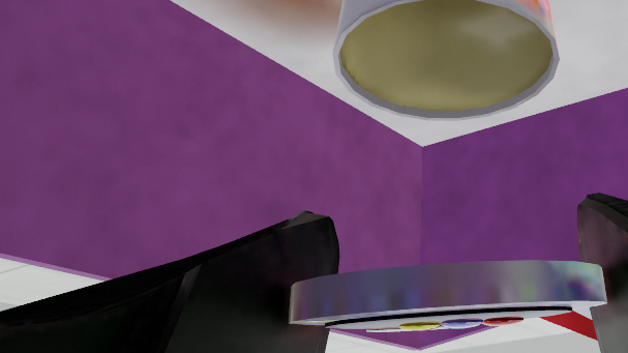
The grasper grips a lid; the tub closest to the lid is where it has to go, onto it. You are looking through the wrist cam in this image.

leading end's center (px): (449,280)
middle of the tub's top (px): (447,66)
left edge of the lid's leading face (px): (293,289)
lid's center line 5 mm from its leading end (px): (450,315)
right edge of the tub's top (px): (519,66)
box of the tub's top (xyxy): [375, 23, 518, 103]
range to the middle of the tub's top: 12.3 cm
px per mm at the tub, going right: 5.1
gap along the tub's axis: 39.9 mm
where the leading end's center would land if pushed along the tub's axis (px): (447,67)
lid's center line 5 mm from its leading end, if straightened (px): (449,314)
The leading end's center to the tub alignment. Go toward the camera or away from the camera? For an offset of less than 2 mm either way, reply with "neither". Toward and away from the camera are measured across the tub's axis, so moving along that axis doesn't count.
neither
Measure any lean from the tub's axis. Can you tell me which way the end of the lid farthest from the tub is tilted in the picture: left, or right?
Right
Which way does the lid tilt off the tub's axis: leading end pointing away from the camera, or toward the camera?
toward
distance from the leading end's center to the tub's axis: 0.1 mm
